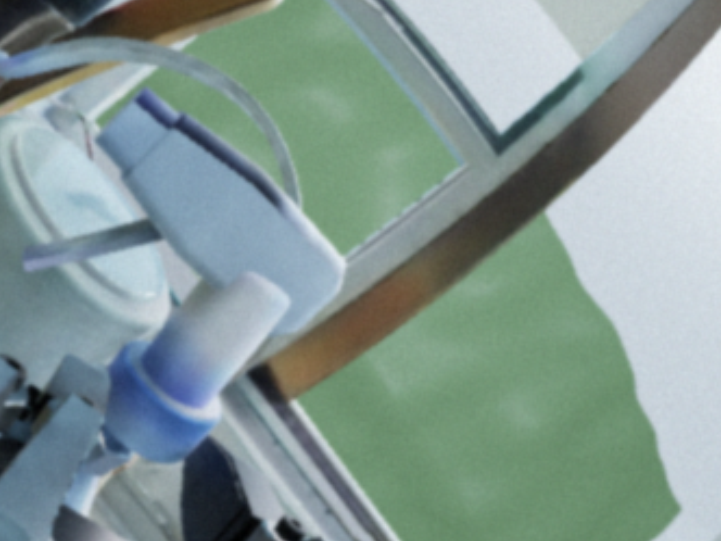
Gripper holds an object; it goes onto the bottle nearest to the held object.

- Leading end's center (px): (141, 419)
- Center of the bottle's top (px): (108, 420)
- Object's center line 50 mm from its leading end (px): (255, 279)
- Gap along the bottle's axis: 12.1 mm
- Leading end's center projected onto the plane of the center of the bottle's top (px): (109, 438)
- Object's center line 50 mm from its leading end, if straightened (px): (294, 319)
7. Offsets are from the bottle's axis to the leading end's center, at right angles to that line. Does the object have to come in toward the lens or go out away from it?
out
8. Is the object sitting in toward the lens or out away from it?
in
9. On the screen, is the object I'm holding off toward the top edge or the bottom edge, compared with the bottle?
bottom
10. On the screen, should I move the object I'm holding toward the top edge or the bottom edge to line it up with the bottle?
top
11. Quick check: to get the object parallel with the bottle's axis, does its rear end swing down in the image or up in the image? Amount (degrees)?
Down, 16°
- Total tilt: 16°
